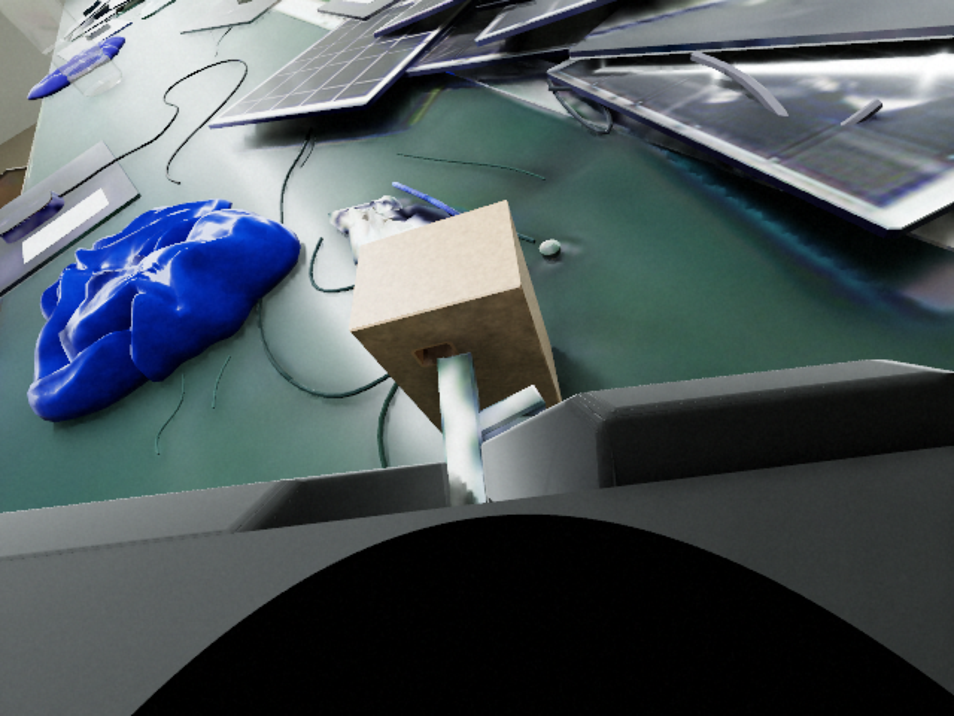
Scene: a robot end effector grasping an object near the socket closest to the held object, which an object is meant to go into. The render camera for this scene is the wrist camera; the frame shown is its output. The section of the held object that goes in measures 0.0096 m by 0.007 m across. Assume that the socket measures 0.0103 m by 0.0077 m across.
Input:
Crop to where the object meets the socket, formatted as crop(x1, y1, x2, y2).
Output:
crop(350, 260, 570, 480)
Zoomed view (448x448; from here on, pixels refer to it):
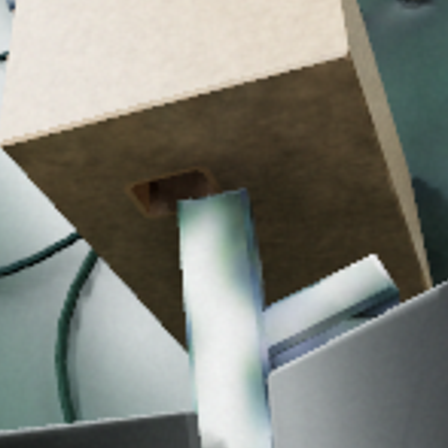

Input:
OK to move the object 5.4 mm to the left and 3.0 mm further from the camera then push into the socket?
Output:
Not yet. Roll the object 8 degrees anticlockwise, as seen from its back end. Then make that move, and guide it straight in.

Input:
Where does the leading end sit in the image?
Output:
[216, 205]

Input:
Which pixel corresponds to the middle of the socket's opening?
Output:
[175, 193]

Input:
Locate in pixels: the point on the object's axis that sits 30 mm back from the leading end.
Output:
[224, 425]

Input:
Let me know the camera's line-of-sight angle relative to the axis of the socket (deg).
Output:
54 degrees

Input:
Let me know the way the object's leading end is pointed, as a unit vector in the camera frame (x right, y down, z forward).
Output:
[-0.06, -0.82, 0.57]

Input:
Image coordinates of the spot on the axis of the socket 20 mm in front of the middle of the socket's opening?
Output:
[176, 325]

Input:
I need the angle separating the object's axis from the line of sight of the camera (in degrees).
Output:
55 degrees

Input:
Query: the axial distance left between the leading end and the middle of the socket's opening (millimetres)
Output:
4.2 mm

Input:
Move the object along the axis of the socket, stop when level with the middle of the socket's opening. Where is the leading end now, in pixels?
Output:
[215, 179]
